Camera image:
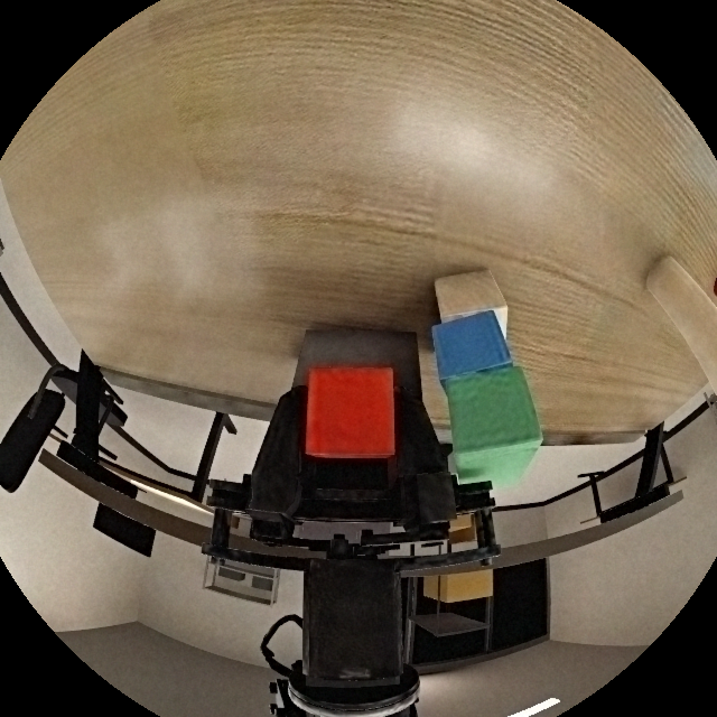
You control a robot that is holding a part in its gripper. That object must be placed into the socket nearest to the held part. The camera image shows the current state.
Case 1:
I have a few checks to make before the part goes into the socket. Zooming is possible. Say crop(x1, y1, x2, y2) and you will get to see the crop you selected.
crop(240, 320, 450, 530)
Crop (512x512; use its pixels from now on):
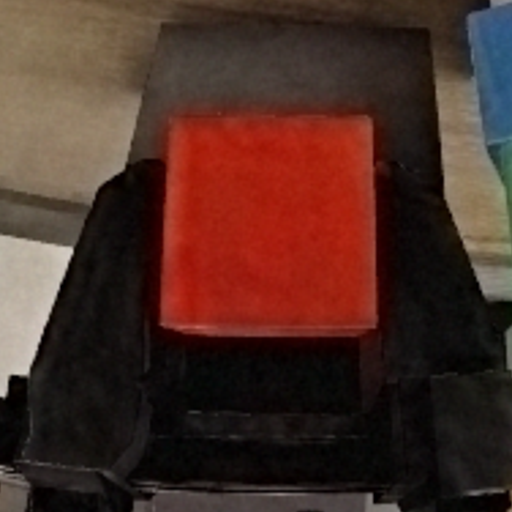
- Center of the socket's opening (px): (232, 273)
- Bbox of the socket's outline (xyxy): [126, 190, 329, 366]
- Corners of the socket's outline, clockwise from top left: (156, 190), (329, 197), (322, 366), (126, 351)
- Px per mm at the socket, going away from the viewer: 4.9
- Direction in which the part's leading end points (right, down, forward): [0.02, 0.38, 0.93]
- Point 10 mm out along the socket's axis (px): (226, 248)
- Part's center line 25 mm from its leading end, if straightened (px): (262, 173)
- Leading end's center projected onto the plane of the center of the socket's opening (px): (274, 269)
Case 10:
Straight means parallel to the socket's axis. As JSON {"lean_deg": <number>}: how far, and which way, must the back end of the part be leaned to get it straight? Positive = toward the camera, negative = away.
{"lean_deg": -18}
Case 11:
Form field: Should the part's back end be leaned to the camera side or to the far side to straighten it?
The back end should be leaned 18° to the far side.
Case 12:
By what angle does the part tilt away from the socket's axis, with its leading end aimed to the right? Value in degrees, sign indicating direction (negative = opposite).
3
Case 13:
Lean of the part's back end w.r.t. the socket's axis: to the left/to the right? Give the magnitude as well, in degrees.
Left, 3 degrees
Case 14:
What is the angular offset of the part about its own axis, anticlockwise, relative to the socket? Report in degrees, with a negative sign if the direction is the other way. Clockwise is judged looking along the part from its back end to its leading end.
3
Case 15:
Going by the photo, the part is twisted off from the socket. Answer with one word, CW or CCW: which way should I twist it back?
CW
